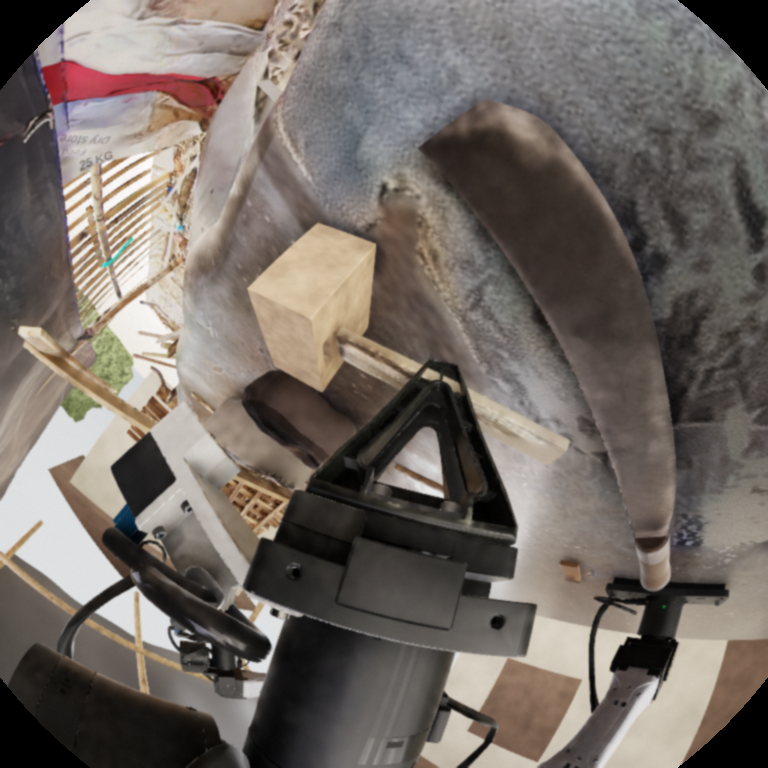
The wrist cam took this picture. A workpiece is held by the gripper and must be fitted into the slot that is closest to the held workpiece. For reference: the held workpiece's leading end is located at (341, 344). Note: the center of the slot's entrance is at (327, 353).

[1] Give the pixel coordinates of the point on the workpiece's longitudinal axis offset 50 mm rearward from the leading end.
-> (436, 391)

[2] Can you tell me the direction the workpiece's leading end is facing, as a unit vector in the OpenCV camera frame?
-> [-0.86, -0.44, 0.25]

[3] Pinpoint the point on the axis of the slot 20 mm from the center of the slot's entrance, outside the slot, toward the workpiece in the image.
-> (363, 371)

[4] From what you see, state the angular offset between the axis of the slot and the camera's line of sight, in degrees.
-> 71°

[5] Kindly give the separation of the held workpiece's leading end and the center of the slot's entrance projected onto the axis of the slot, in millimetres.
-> 4.3 mm

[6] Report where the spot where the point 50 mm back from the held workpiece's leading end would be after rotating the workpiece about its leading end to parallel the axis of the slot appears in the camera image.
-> (436, 392)

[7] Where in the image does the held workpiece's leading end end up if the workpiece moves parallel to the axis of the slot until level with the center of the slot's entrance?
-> (334, 340)

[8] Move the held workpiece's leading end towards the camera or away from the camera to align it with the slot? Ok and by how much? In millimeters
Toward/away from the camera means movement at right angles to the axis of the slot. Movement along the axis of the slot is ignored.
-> Towards, 0.2 mm

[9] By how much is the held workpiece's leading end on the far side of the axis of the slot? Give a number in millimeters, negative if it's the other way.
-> 0.2

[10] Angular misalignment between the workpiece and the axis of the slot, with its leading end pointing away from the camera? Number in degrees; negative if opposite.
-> 7

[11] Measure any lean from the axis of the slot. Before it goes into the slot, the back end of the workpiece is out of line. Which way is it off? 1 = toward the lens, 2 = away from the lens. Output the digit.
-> 1

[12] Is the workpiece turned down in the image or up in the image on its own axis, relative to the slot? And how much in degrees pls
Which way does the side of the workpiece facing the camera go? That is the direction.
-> Down, 1°

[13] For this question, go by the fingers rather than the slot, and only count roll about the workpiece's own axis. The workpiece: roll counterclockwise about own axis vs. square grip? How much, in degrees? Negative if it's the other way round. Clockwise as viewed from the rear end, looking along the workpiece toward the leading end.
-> 6

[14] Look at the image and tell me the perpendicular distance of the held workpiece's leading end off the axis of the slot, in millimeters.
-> 6.8 mm
